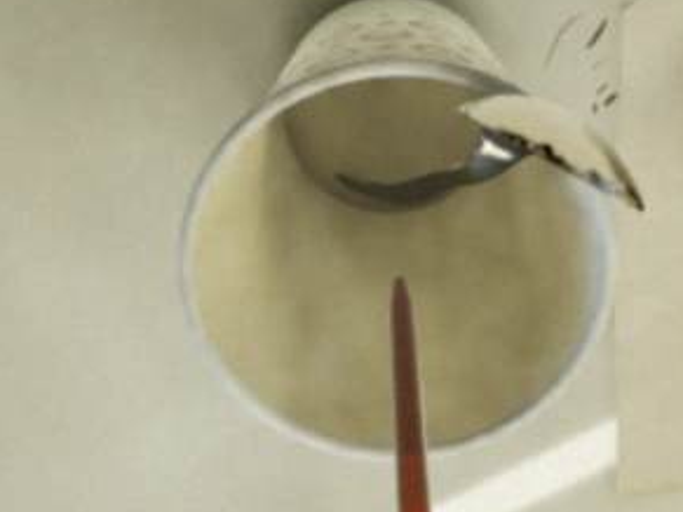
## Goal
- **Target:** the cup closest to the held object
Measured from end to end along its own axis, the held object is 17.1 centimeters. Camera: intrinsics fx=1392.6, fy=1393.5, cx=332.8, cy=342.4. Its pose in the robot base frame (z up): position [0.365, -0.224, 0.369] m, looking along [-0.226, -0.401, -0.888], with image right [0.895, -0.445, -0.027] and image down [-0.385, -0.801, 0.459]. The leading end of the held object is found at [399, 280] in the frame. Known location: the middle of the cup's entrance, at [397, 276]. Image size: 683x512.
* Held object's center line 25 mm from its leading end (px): [403, 344]
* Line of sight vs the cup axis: 25°
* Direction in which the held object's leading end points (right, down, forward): [0.01, -0.51, 0.86]
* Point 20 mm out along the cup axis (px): [399, 321]
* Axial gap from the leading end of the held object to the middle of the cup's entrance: 2 mm
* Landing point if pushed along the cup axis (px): [399, 276]
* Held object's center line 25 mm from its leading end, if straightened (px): [401, 337]
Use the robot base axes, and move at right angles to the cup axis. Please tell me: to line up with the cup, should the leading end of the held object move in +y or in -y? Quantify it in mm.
0 mm
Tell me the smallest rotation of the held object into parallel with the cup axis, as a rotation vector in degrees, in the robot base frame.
[-4, 1, 0]
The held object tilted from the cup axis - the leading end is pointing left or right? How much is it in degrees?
1° left
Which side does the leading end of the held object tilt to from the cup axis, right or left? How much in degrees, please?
1° left
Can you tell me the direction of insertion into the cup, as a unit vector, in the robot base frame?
[0.00, 0.00, -1.00]
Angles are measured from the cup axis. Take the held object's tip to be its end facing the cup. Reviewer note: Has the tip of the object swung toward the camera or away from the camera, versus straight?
The tip has swung 4° toward the camera.
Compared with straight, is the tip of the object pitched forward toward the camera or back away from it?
The tip is pitched forward toward the camera.
